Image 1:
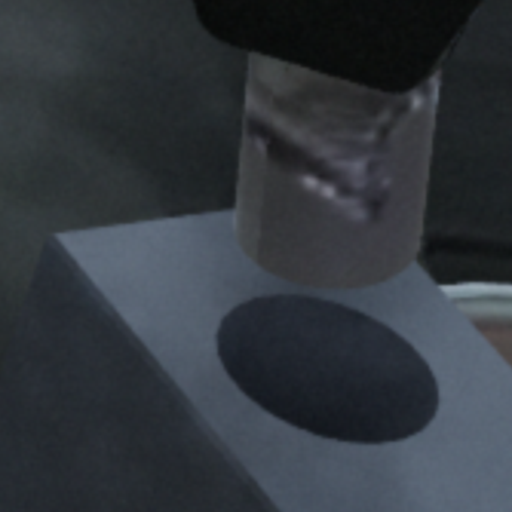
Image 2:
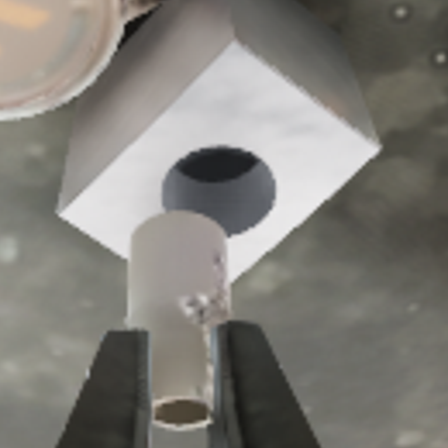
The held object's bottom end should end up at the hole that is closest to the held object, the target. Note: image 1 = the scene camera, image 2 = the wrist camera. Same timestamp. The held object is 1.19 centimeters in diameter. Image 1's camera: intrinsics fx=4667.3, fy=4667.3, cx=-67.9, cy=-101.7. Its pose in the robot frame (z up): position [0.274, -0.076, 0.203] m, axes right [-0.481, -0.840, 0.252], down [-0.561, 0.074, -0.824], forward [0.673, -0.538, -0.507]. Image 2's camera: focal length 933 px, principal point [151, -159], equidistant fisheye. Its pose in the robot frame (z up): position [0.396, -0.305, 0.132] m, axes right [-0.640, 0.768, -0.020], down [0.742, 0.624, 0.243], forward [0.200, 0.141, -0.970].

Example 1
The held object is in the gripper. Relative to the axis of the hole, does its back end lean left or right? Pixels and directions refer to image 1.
left
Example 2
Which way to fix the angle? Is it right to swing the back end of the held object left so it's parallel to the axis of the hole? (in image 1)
no
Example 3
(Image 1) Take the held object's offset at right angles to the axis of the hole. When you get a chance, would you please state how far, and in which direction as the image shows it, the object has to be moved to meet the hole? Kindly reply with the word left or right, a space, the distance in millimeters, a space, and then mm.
right 3 mm
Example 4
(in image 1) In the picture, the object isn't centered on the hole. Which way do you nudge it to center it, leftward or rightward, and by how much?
Rightward, 3 mm
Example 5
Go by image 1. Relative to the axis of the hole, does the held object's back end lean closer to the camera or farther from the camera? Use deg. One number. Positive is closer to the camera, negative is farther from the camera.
0
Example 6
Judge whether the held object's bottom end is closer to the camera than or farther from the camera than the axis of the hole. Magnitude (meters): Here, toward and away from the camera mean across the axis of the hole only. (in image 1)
0.005 m farther
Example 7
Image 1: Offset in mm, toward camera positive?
-5 mm
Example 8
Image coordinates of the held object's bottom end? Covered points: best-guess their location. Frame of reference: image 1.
[326, 242]
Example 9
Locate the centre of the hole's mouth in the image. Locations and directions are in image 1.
[327, 367]
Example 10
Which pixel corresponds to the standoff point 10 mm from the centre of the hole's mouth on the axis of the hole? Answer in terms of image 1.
[374, 244]
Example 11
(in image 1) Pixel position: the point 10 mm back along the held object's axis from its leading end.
[340, 108]
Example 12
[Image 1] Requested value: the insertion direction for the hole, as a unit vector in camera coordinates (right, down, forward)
[-0.25, 0.82, 0.51]
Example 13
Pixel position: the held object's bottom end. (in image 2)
[178, 239]
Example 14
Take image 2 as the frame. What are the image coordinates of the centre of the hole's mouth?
[219, 193]
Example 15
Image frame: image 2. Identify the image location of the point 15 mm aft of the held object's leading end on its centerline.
[180, 338]
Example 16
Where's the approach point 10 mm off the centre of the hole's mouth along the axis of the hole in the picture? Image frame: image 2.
[222, 241]
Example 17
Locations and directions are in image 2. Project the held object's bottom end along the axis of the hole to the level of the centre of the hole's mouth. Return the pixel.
[177, 214]
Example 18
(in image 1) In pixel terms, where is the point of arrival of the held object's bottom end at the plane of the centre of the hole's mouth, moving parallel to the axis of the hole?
[301, 307]
